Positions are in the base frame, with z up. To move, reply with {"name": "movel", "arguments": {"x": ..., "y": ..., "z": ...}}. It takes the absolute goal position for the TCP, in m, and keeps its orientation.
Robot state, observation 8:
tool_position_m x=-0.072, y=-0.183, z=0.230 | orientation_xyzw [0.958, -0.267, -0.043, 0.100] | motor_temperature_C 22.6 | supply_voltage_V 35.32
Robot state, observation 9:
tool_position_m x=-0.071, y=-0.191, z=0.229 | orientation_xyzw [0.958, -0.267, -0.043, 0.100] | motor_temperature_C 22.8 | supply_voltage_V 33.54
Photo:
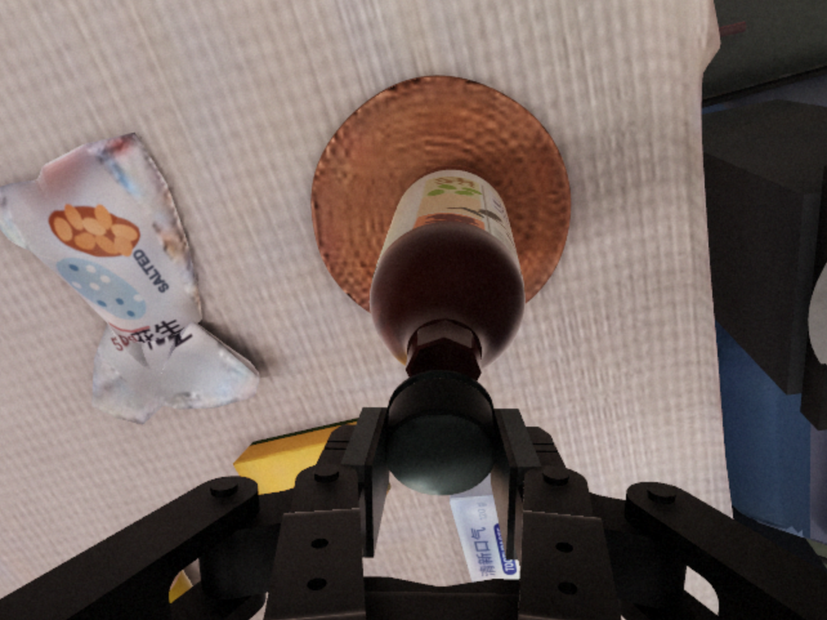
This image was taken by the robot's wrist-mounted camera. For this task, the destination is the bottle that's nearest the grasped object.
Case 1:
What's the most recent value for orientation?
[0.958, -0.267, -0.043, 0.100]
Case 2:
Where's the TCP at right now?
x=-0.071, y=-0.191, z=0.229
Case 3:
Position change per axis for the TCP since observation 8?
x=0.001, y=-0.008, z=-0.001
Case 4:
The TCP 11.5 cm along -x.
{"name": "movel", "arguments": {"x": -0.186, "y": -0.191, "z": 0.229}}
